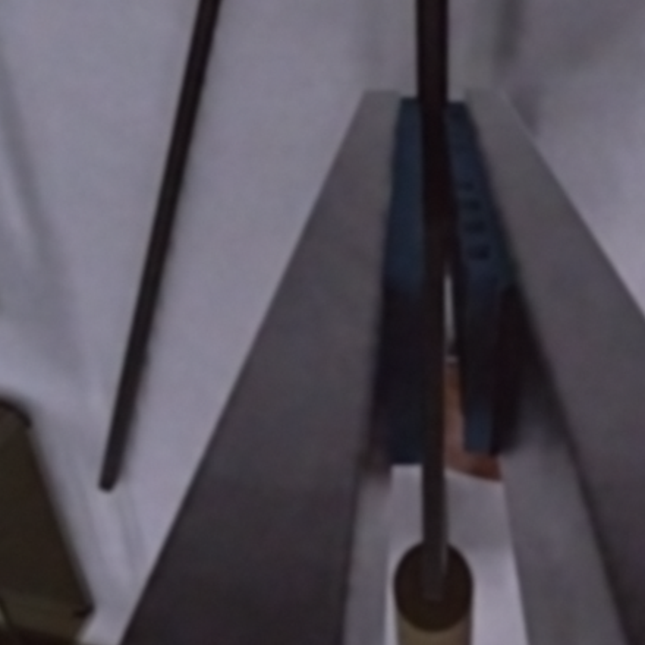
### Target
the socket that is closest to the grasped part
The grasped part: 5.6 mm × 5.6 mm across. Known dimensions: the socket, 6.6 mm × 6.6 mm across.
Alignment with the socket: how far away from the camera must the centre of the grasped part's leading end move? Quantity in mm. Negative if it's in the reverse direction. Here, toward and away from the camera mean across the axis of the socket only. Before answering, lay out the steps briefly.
Leading end at [433, 587], socket at [433, 582]
Gap along the axis ≈ 1.7 mm
Pushed straight in, it lands at [434, 591]
Its miss has a component of 8.8 px nearer to the camera
Scale that way ≈ 4.23 px/mm
Offset = 8.8 / 4.23 = 2.1 mm
Answer: +2.1
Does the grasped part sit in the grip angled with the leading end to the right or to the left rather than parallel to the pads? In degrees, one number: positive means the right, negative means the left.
0
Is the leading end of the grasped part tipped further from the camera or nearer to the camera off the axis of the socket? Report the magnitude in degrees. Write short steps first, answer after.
Leading end at [433, 587]
50 mm back along its center line: [433, 468]
If it were straight, that would be at [431, 464]
The difference has a component of 3.8 px nearer to the camera
At about 4.14 px/mm, that's 3.8 / 4.14 = 0.9 mm
Its tail end leans asin(0.9 / 50) = 1° that way, so its leading end points further from the camera
Answer: further, 1°
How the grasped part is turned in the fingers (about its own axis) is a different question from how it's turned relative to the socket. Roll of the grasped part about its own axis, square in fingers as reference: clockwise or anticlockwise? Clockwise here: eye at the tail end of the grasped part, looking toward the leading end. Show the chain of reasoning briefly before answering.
Across its leading end, its midline runs from [423, 586] to [444, 589]
Square in the fingers, that would run from [423, 587] to [444, 587]
So it's rolled about 9° clockwise
Answer: clockwise
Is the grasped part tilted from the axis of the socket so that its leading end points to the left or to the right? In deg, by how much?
left, 1°
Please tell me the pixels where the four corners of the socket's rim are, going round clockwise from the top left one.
[422, 568], [445, 570], [444, 597], [419, 595]
